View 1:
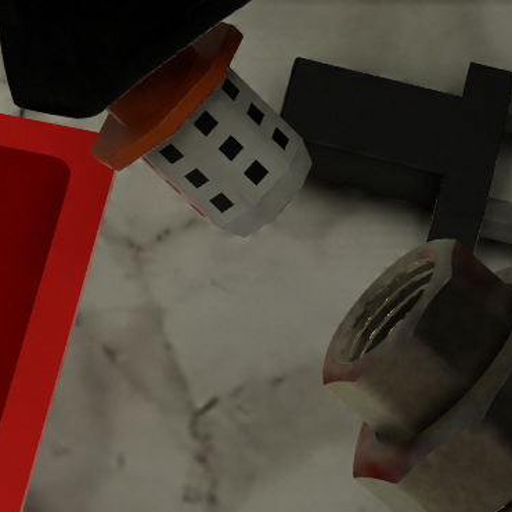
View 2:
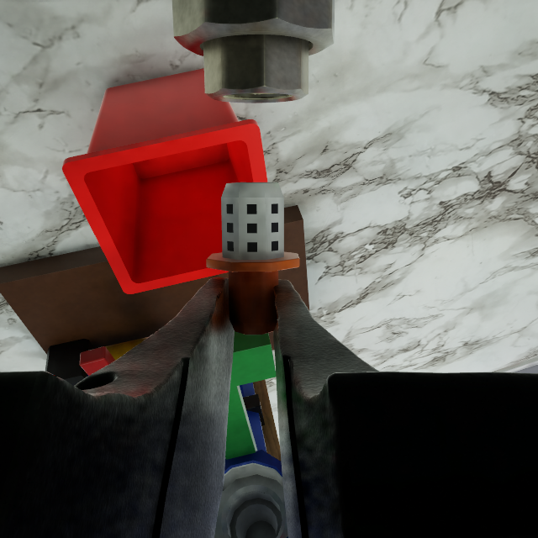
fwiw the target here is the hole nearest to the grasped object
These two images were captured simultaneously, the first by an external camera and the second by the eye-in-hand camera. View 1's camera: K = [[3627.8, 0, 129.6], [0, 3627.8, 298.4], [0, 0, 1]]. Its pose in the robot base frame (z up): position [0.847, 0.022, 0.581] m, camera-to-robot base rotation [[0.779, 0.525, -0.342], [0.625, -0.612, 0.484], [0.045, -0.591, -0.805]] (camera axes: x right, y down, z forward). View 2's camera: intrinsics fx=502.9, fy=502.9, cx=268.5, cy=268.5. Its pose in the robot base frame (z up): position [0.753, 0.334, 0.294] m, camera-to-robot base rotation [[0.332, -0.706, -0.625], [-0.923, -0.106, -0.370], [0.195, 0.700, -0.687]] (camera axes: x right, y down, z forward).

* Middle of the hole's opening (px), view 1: [384, 307]
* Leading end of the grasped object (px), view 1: [273, 199]
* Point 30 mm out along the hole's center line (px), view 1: [229, 171]
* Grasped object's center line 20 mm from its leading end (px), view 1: [174, 102]
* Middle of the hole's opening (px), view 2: [257, 97]
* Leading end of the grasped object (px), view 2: [252, 182]
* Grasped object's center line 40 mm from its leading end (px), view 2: [254, 322]
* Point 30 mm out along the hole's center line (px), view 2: [259, 210]
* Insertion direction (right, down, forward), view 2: [-0.01, -0.98, -0.21]
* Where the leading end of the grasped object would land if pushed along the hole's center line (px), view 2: [251, 97]
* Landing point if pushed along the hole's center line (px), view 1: [387, 299]
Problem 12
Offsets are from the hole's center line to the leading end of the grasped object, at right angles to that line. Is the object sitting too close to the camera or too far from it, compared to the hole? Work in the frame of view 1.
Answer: Too far
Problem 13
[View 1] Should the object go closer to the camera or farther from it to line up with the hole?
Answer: Closer
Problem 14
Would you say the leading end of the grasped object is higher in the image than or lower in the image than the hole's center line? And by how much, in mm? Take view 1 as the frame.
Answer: Higher, 1 mm
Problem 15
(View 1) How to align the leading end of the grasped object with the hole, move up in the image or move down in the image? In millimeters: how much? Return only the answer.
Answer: Down, 1 mm
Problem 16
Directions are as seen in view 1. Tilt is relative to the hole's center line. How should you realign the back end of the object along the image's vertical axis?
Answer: Tilt it down
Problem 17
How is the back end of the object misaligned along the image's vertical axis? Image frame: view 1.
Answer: Tilted up
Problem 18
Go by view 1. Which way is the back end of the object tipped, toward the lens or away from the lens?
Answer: Toward the lens
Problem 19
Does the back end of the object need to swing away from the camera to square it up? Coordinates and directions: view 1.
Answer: Yes
